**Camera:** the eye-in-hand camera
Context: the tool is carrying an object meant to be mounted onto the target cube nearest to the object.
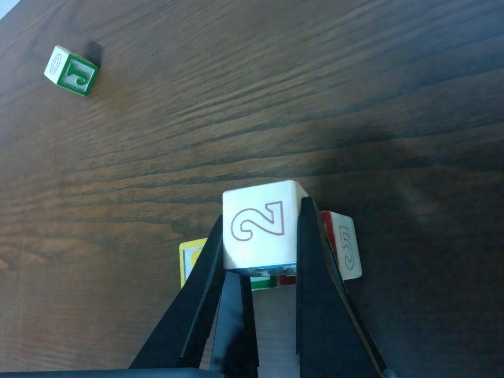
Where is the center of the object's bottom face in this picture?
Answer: [283, 239]
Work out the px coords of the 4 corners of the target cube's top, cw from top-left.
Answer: [270, 221], [330, 208], [342, 280], [278, 286]
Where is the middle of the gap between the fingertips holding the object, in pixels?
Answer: [269, 210]
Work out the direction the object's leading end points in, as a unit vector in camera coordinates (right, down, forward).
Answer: [0.38, 0.31, 0.87]
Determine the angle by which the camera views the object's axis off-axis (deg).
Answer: 21
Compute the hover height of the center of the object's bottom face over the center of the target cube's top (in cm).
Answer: 1.00
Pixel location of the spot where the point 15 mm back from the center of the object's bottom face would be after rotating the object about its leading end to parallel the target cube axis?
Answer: [265, 238]
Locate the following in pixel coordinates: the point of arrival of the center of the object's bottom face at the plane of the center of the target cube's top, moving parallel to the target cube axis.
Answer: [293, 240]
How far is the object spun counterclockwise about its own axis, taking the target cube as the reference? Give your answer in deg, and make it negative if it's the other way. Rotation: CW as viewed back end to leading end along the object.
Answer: -1
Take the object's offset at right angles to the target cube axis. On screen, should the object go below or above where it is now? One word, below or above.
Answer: below
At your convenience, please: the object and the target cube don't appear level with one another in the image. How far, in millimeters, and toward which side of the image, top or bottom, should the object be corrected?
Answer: Toward the bottom, 3.4 mm
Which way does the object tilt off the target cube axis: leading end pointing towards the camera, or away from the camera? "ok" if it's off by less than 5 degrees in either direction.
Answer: away
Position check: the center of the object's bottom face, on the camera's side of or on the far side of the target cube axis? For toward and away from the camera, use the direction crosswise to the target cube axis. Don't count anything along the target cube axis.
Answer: far side
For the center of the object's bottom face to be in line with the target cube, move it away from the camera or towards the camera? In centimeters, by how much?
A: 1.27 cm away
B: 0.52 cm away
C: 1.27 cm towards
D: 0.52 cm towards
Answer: D
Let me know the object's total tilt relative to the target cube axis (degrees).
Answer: 14
